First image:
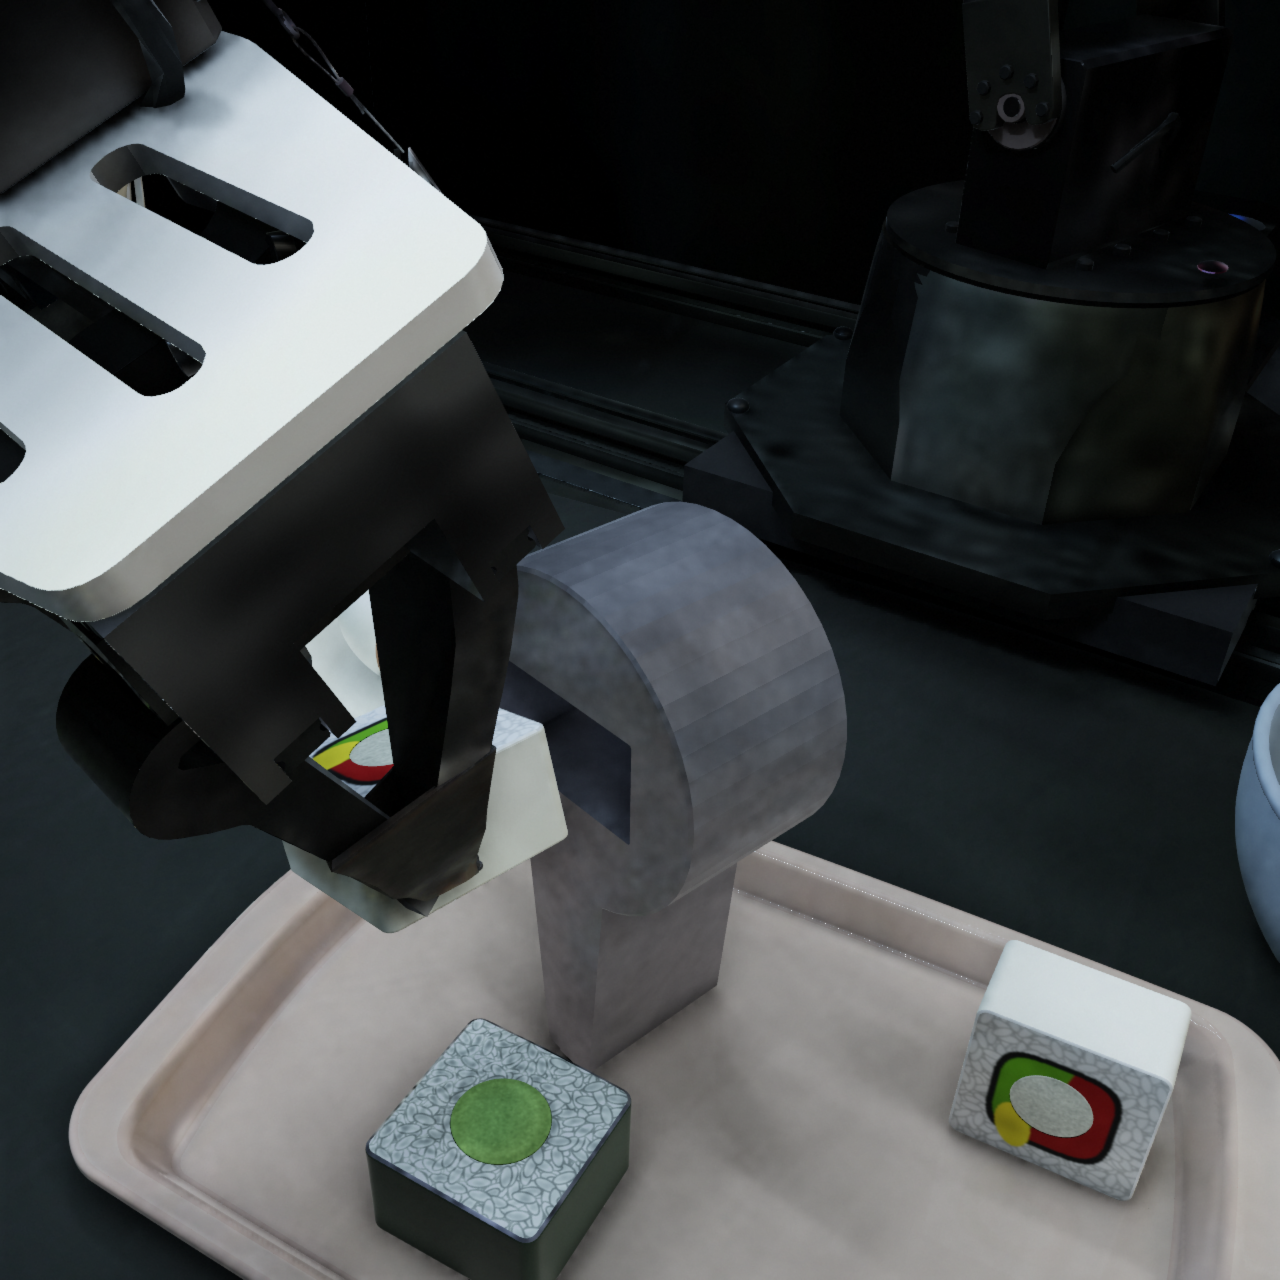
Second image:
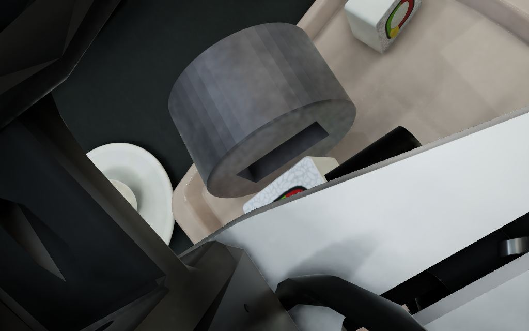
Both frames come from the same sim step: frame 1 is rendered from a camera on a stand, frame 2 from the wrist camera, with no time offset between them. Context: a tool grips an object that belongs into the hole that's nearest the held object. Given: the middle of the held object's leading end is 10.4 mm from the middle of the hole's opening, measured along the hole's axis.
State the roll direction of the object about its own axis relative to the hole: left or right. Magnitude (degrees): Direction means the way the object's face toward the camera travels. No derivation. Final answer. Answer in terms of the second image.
16° left
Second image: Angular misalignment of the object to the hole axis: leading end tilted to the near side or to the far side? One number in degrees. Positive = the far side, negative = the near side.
-1
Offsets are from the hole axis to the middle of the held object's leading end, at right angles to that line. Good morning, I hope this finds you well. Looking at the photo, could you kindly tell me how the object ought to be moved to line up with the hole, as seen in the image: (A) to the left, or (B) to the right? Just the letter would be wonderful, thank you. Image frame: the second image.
B
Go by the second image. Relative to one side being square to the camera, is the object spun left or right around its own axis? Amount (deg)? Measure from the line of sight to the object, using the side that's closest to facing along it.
28° left
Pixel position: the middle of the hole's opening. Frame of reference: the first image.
(560, 746)
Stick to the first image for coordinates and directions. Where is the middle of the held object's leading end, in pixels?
(500, 754)
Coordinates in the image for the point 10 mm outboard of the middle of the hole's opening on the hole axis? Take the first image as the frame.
(516, 768)
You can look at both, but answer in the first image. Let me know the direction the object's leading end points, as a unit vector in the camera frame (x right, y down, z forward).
[0.75, -0.36, 0.56]
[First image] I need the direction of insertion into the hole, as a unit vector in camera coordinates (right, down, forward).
[0.75, -0.35, 0.56]
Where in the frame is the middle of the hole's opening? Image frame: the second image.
(284, 154)
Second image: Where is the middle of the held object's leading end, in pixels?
(286, 180)
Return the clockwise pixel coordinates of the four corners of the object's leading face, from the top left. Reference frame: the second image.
(240, 206), (307, 153), (332, 155), (269, 203)
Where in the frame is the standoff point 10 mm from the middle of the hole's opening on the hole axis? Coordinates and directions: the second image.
(295, 174)
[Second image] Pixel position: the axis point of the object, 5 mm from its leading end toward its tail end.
(292, 191)
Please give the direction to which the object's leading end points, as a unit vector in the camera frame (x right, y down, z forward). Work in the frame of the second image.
[-0.46, -0.83, 0.32]
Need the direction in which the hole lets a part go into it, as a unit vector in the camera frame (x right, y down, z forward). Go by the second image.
[-0.46, -0.82, 0.34]
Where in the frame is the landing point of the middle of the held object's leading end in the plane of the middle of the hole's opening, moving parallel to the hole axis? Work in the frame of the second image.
(274, 159)
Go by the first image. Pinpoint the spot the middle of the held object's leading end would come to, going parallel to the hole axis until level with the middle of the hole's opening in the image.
(546, 732)
